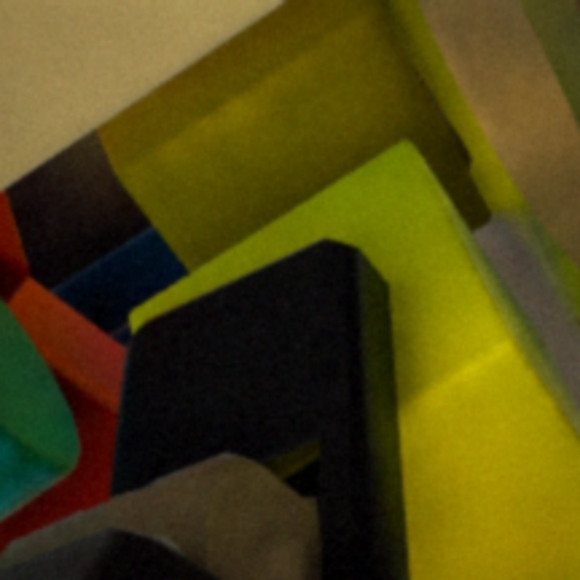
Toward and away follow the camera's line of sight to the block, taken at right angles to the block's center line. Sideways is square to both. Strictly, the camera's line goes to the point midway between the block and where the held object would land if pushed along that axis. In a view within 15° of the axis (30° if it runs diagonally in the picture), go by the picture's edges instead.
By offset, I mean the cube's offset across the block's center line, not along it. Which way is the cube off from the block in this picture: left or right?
left

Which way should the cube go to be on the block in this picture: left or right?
right

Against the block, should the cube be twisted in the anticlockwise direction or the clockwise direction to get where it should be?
clockwise

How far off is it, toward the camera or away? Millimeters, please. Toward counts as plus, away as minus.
-5.6 mm

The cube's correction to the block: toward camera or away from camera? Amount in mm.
Toward camera, 5.6 mm.

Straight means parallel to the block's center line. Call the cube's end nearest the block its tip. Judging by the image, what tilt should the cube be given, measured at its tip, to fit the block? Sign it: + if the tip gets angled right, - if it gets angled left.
-6.5°

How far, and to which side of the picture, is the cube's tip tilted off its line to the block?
6.5° to the right

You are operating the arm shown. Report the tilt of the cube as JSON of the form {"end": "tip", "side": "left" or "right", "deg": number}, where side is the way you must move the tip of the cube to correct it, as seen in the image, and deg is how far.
{"end": "tip", "side": "left", "deg": 6.5}
